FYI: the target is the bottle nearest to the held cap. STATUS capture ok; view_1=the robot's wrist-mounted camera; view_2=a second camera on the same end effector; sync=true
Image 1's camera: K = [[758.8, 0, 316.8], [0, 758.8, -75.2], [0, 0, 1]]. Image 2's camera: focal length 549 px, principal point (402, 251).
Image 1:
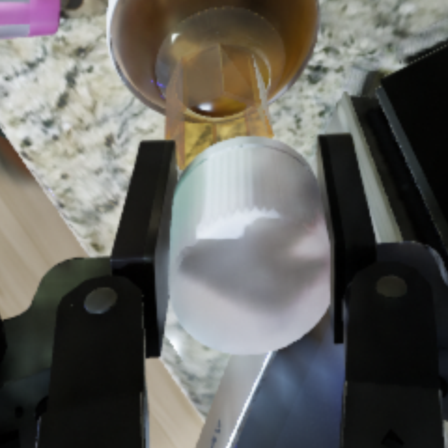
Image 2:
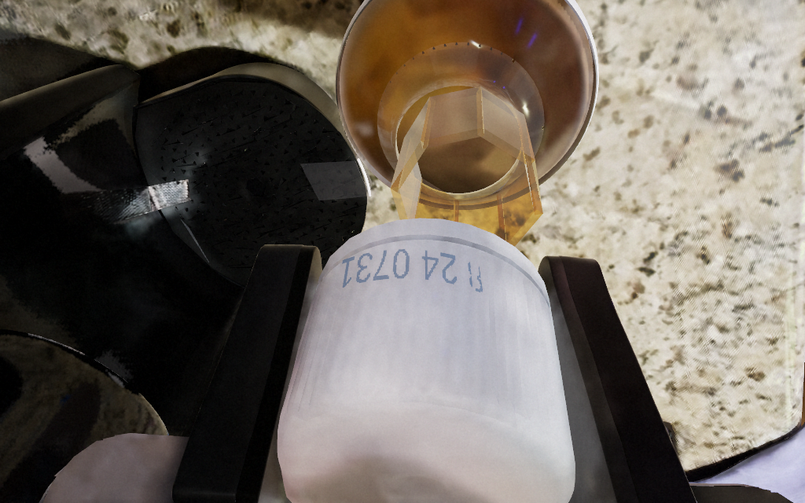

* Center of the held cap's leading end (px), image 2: (430, 312)
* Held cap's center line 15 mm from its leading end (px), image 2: (422, 409)
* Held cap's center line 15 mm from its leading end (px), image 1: (252, 250)

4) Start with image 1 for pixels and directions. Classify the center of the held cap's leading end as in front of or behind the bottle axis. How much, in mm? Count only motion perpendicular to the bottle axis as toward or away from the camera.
In front, 3 mm
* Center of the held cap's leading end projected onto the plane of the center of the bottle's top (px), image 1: (236, 125)
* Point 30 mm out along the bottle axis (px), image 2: (462, 314)
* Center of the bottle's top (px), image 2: (466, 201)
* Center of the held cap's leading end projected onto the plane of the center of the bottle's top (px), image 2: (441, 214)
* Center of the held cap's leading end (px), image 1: (246, 202)

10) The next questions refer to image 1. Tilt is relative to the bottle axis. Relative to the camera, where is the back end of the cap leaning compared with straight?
Toward the camera

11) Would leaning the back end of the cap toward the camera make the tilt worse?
Yes
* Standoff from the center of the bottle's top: 26 mm
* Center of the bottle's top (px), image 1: (220, 137)
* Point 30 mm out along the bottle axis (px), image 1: (228, 229)

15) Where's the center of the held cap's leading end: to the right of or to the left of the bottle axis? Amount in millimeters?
Right, 4 mm

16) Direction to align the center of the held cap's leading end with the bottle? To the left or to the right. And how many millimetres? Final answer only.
Left, 4 mm

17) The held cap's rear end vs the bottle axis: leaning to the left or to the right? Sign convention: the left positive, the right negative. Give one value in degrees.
+1

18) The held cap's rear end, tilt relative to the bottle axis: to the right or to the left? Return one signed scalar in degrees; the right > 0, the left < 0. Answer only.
-1
